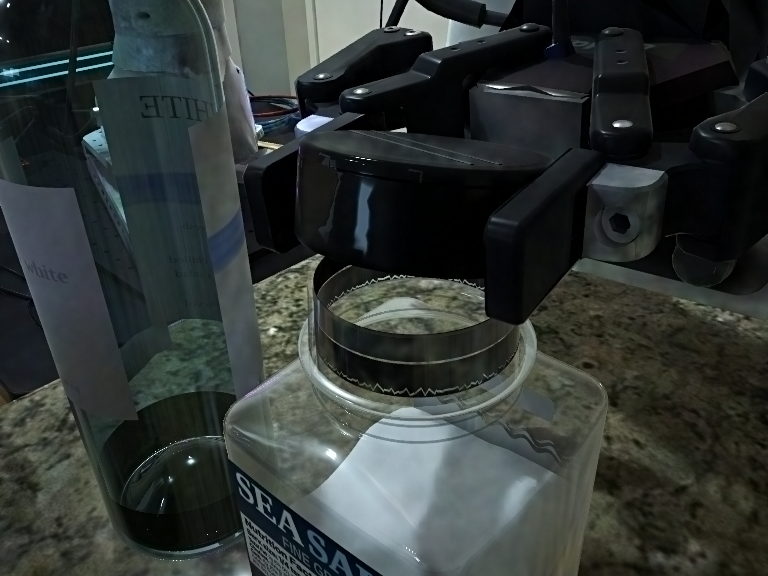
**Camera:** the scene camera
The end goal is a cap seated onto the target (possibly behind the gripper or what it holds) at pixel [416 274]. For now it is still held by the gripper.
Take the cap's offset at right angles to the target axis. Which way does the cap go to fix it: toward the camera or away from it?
Toward the camera, 2.4 mm.

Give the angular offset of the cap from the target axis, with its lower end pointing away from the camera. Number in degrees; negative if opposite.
-14

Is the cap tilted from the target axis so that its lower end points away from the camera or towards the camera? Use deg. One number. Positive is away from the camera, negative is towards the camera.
-14

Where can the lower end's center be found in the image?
(418, 240)

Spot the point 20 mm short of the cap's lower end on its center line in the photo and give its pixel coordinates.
(428, 149)

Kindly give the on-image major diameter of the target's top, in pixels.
220 px

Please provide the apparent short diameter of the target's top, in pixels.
113 px

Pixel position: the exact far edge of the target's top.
(415, 224)

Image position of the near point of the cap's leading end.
(423, 278)

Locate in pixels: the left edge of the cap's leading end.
(295, 228)

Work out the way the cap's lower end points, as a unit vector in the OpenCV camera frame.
[-0.09, 0.94, 0.32]

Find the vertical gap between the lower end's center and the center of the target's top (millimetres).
7.1 mm

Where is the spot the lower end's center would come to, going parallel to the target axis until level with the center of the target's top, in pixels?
(418, 268)

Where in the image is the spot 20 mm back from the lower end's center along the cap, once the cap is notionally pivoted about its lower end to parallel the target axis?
(418, 154)
